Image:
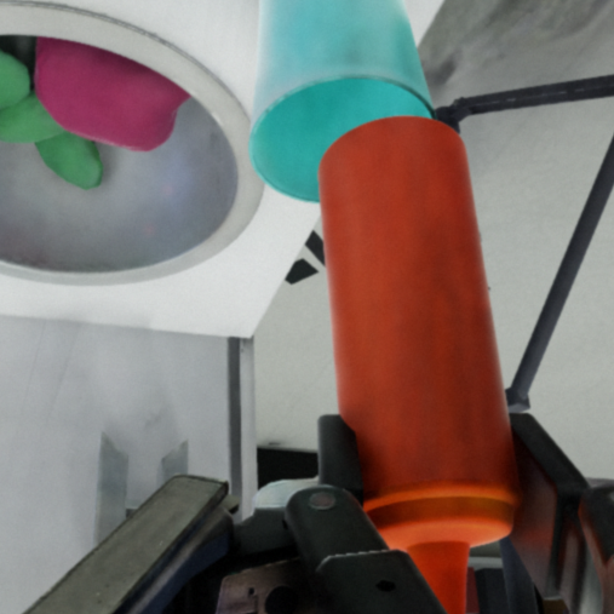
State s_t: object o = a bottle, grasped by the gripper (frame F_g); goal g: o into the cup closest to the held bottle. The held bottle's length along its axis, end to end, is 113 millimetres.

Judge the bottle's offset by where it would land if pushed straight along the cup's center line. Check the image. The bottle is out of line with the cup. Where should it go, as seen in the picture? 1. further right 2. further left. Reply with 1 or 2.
2
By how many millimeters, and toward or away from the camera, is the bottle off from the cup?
4 mm toward the camera.
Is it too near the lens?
Yes
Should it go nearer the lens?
No
